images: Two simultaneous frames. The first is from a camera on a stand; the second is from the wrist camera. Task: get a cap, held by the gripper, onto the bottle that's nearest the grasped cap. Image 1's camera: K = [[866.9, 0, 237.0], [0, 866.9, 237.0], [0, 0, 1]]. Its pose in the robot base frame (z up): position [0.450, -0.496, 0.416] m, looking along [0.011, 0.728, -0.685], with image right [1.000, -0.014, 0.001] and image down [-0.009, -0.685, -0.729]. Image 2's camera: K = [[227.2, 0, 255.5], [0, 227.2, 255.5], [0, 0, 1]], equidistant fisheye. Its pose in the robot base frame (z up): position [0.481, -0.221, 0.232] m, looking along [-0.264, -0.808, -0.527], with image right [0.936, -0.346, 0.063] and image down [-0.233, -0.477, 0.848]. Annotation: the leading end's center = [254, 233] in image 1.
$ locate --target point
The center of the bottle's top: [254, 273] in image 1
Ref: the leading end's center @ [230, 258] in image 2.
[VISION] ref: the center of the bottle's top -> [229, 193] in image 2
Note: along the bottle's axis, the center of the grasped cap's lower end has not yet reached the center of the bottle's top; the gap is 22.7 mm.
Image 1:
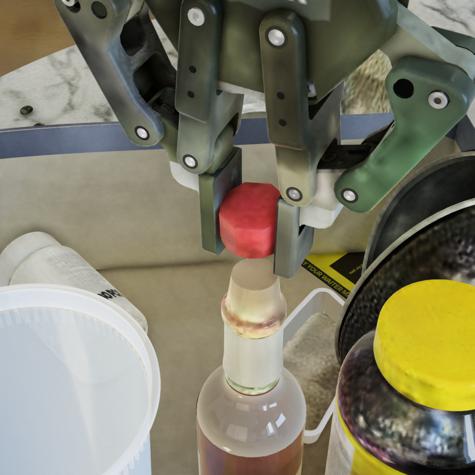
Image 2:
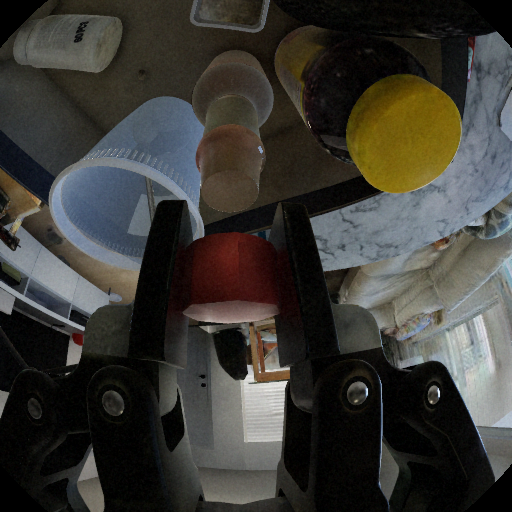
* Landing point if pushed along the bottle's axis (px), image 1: [253, 277]
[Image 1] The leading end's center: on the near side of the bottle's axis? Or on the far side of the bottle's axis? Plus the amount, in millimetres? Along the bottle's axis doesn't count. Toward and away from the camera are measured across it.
2 mm to the near side
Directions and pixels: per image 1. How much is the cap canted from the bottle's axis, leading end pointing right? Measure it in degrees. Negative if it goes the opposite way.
1.6
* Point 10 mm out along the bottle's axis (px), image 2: [229, 216]
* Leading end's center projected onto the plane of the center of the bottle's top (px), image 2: [230, 197]
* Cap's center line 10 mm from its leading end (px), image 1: [254, 214]
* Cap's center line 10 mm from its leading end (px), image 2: [231, 295]
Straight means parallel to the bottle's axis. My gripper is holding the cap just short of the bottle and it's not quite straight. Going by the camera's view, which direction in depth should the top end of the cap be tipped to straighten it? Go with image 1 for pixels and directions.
Away from the camera
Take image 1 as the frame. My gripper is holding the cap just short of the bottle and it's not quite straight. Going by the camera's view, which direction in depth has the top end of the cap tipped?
Toward the camera
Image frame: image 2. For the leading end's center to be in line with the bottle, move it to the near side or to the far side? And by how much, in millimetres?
2 mm to the near side
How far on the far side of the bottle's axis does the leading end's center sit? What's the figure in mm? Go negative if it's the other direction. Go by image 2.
2
